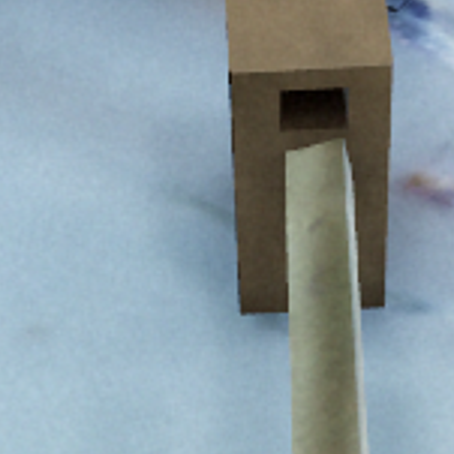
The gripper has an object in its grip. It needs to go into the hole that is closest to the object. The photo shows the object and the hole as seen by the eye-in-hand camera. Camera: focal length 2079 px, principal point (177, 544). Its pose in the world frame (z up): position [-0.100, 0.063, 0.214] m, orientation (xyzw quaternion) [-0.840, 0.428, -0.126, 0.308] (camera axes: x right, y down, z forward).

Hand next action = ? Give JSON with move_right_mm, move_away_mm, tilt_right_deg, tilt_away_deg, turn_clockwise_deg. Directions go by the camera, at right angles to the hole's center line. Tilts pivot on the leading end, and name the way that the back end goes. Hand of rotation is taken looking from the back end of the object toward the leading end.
{"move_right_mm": 0.1, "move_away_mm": -2.3, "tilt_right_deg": 1, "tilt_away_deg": 5, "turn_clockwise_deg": 15}

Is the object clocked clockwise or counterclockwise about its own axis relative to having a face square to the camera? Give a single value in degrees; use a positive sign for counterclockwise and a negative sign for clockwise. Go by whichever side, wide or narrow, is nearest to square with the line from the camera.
+13

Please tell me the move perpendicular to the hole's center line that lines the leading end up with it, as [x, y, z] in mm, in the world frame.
[-0.1, 0.1, 2.3]

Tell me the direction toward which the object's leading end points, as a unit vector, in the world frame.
[0.80, 0.59, -0.09]

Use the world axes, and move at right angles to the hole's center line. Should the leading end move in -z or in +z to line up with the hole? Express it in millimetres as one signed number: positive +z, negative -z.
+2

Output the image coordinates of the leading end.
(318, 161)

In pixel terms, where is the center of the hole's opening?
(314, 109)

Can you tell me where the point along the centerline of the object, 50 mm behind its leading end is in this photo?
(329, 393)

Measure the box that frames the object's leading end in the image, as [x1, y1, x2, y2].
[283, 137, 352, 184]

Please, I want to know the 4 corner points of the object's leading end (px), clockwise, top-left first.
(283, 152), (342, 137), (352, 170), (294, 184)

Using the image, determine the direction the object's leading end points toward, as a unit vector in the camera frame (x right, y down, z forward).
[0.02, -0.72, 0.69]

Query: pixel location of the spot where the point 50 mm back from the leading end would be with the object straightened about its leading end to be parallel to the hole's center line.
(341, 418)

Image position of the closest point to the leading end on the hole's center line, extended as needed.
(317, 149)

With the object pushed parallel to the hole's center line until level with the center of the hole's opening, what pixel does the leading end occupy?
(315, 122)

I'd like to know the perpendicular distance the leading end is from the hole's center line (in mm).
2 mm
